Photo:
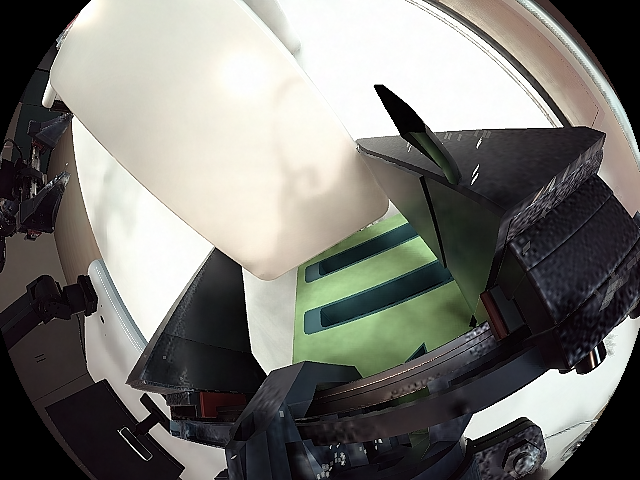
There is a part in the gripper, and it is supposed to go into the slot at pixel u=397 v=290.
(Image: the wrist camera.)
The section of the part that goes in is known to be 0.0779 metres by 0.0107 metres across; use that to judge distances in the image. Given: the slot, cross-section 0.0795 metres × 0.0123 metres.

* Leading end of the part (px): (324, 245)
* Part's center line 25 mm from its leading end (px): (292, 213)
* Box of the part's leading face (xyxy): [271, 202, 390, 283]
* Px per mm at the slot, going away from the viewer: 1.7
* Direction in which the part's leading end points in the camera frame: [0.57, 0.58, 0.58]
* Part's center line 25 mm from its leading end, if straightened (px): (298, 206)
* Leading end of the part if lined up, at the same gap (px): (383, 259)
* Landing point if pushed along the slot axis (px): (342, 272)

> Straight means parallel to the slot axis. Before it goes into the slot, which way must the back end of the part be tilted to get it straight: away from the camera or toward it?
The back end must be tilted 5° away from the camera.

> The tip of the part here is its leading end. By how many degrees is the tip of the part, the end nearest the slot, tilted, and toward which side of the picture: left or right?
8° to the right

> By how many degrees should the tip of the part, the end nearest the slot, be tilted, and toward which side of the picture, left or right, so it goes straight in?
8° to the left

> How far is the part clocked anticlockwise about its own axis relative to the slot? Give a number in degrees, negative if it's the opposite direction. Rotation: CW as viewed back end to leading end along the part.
2

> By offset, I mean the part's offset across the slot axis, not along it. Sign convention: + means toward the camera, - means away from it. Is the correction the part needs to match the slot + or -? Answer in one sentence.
The correction is +.

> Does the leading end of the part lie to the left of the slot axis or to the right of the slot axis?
Left

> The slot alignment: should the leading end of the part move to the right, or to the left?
Right
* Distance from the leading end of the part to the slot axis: 35.7 mm
